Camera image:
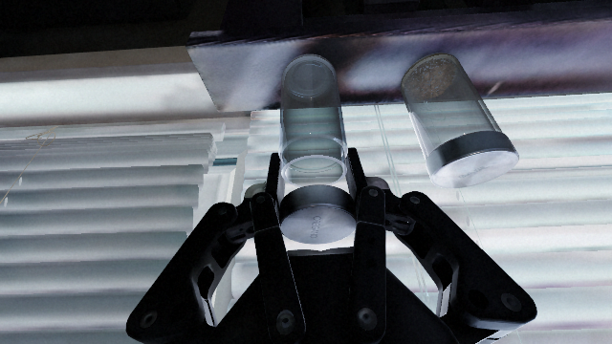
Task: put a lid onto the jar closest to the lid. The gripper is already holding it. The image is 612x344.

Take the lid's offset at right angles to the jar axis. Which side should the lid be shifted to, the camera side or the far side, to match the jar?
The camera side, 12.7 mm.
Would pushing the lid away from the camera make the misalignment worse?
Yes
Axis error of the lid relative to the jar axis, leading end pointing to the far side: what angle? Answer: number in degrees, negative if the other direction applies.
11.1
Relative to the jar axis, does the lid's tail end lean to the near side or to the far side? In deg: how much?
Near side, 11.1 deg
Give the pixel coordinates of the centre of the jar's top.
(314, 173)
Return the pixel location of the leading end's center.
(316, 207)
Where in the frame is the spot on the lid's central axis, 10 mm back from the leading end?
(317, 222)
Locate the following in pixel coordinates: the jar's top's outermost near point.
(313, 154)
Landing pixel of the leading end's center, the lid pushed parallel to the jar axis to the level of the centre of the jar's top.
(315, 183)
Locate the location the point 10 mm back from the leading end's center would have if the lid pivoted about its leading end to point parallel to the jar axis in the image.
(317, 223)
